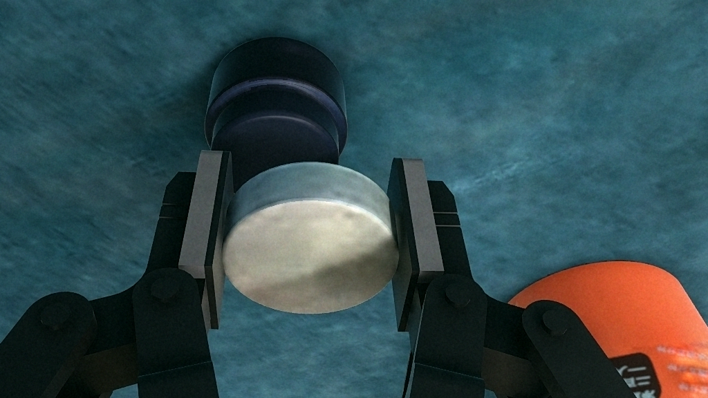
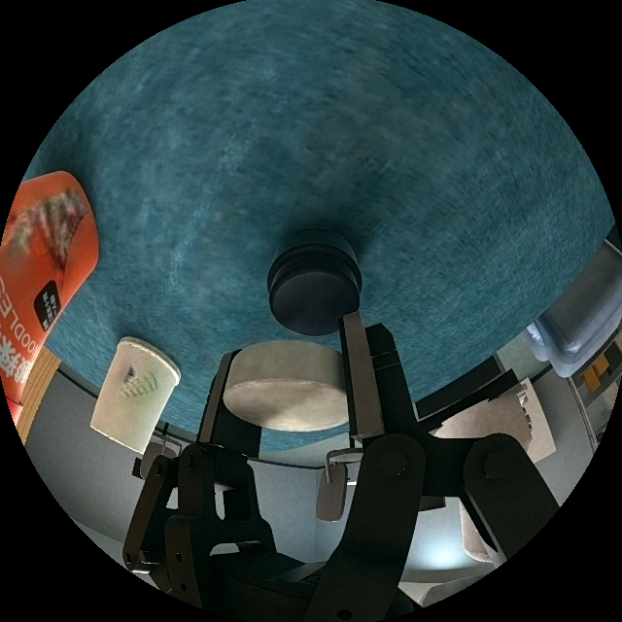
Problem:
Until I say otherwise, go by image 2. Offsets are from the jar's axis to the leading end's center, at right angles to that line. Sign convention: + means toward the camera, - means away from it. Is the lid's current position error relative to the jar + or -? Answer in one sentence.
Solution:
The error is -.
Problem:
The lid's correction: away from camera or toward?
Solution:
Toward the camera.
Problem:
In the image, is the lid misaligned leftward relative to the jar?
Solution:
Yes
